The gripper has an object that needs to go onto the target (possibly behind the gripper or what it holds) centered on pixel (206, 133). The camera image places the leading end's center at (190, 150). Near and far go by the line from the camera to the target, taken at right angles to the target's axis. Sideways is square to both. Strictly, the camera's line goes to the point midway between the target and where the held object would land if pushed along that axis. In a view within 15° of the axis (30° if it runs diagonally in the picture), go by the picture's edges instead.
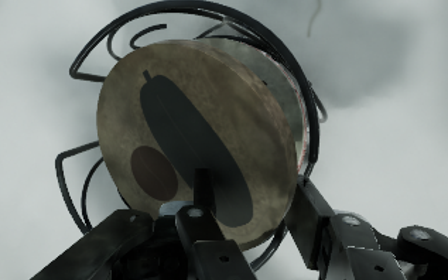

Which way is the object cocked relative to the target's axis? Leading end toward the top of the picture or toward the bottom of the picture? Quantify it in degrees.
Up, 6 degrees

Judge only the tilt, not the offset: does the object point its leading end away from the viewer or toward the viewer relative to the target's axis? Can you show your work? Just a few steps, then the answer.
If it were straight, the object would be seen about 20° from end-on
It's seen about 42° from end-on
Its tail end leans 42 - 20 = 22° away from the viewer, so its leading end points toward the viewer
Answer: Toward
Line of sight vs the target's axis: 17 degrees
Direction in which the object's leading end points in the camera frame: [0.56, -0.40, 0.72]

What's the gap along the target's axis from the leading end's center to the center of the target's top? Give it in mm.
Can't tell exactly at this size: probably 19 to 41 mm. A closer look would settle it.
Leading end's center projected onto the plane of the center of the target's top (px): (210, 139)
